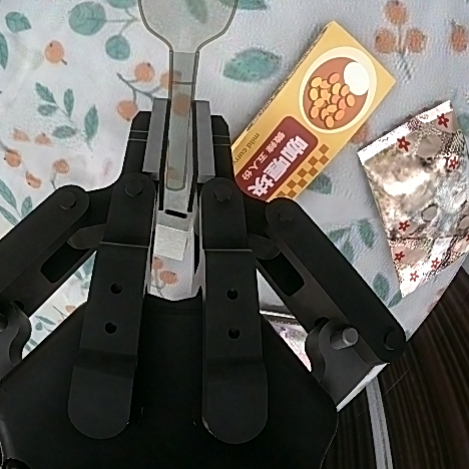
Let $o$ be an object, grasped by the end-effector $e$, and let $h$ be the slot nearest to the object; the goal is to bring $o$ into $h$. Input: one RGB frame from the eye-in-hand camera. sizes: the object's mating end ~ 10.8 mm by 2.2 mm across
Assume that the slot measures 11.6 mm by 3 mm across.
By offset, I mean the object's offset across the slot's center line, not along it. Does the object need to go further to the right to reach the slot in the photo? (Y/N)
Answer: Y
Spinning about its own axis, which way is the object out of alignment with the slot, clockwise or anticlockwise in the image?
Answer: It's out anticlockwise.
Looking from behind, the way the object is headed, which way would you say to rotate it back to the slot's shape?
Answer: Clockwise.
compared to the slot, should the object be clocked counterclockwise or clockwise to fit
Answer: clockwise
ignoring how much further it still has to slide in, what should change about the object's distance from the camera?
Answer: make it farther
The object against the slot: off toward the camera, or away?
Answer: toward the camera
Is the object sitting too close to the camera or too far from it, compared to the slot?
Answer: Too close
